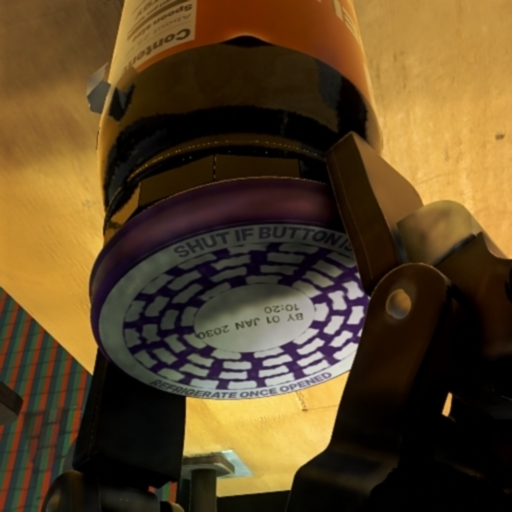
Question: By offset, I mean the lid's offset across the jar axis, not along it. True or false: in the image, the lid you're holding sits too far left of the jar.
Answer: False

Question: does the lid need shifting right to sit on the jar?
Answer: no

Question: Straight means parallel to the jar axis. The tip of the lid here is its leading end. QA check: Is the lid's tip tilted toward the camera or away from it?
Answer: The tip is tilted 2° away from the camera.

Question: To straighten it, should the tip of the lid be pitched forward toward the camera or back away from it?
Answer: The tip should be pitched forward toward the camera.

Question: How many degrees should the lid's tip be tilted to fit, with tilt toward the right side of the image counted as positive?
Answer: 5°

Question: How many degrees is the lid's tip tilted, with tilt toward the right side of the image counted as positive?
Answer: -5°

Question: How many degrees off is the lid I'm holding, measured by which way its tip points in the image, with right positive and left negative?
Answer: -5°
